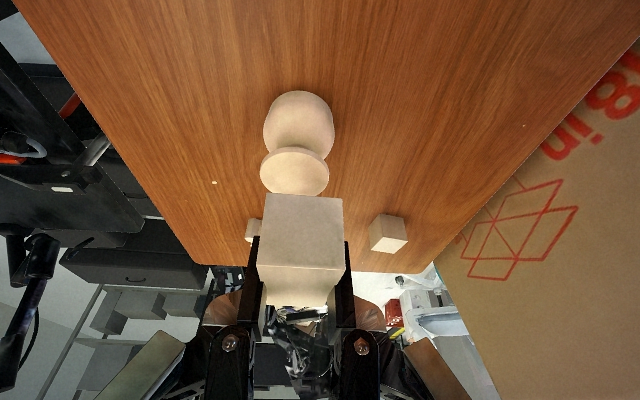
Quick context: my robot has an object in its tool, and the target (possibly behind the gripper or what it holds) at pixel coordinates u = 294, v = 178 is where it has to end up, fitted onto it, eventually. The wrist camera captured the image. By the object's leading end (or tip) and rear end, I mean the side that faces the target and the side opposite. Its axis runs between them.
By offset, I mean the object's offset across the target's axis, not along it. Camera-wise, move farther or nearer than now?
Farther
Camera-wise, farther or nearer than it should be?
Nearer
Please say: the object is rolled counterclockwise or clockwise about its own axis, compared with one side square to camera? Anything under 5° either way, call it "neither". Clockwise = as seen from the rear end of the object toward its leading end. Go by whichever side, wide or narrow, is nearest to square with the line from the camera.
neither
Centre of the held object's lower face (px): [300, 230]
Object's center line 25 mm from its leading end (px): [297, 282]
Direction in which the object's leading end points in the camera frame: [0.02, -0.84, 0.55]
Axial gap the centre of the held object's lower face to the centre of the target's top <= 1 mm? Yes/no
No
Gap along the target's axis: 38.7 mm
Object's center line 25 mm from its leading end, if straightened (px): [296, 280]
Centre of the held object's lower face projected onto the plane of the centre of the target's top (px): [305, 172]
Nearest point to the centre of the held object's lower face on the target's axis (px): [288, 235]
